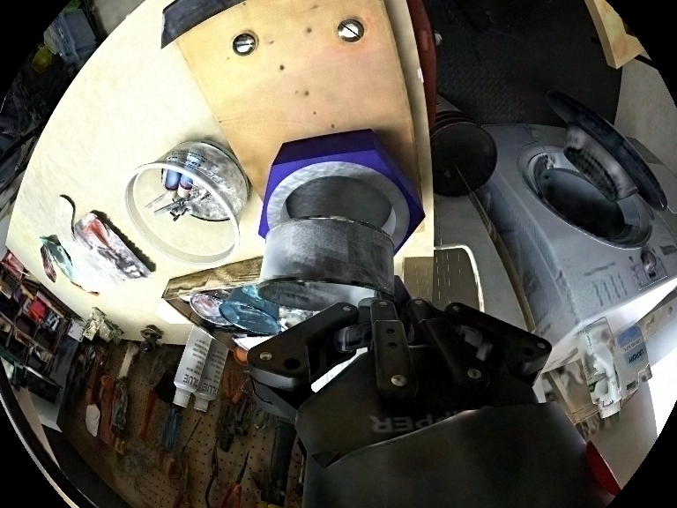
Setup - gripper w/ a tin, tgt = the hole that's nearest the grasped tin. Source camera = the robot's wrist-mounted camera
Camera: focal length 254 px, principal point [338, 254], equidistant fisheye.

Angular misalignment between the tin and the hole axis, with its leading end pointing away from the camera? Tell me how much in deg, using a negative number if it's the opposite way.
-18
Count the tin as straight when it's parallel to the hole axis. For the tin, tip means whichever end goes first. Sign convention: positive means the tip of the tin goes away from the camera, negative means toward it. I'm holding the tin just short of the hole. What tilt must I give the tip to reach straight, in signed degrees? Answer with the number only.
18
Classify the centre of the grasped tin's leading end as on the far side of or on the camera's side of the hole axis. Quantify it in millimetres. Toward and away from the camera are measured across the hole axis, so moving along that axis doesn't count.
4 mm to the camera's side
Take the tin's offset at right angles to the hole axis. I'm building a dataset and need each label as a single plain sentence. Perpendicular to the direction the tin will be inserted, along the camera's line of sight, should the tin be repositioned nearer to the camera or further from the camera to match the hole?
It should be repositioned further from the camera.
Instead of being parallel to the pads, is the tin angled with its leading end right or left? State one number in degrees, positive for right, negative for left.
+1
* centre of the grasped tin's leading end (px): [329, 248]
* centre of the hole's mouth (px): [337, 225]
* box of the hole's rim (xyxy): [280, 176, 395, 261]
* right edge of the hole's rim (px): [394, 229]
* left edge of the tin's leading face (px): [267, 243]
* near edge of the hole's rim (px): [341, 175]
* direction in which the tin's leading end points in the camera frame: [0.06, -0.92, 0.39]
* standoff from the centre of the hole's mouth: 27 mm
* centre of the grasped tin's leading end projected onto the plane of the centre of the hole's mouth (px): [331, 220]
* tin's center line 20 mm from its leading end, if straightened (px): [327, 272]
